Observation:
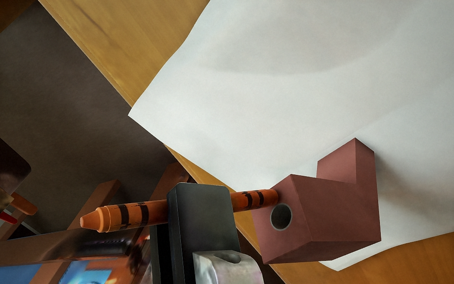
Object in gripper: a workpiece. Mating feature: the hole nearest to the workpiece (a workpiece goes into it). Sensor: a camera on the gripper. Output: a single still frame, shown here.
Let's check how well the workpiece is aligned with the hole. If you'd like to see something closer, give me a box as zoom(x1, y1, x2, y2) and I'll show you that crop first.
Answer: zoom(220, 170, 320, 270)
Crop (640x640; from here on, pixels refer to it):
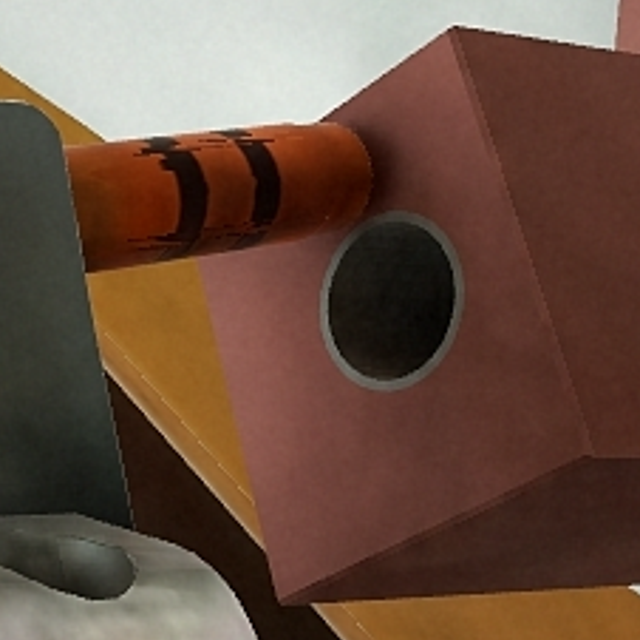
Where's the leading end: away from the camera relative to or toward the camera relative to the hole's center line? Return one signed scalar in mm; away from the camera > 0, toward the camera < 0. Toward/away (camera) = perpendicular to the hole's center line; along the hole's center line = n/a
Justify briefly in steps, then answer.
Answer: Leading end at [330, 176], hole at [389, 300]
Gap along the axis ≈ 1.1 mm
Pushed straight in, it lands at [341, 178]
Its miss has a component of 52.3 px away from the camera
Scale that way ≈ 10.05 px/mm
Offset = 52.3 / 10.05 = 5.2 mm
Answer: 5.2
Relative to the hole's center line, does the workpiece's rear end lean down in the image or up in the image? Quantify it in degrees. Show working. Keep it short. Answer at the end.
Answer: Leading end at [330, 176]
20 mm back along its center line: [112, 206]
If it were straight, that would be at [101, 155]
The difference has a component of 50.2 px down in the image
At about 15.75 px/mm, that's 50.2 / 15.75 = 3.2 mm
Its rear end leans asin(3.2 / 20) = 9° that way, so its leading end points up in the image
Answer: 9° down
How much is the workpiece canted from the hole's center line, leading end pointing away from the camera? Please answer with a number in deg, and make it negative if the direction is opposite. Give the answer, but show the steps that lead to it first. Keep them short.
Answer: If it were straight, the workpiece would be seen about 48° from end-on
It's seen about 45° from end-on
Its rear end leans 48 - 45 = 3° toward the camera, so its leading end points away from the camera
Answer: 3
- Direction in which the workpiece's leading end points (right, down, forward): [0.78, 0.01, 0.62]
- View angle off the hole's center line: 46°
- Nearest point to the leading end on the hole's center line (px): [377, 299]
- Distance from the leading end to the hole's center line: 9.6 mm
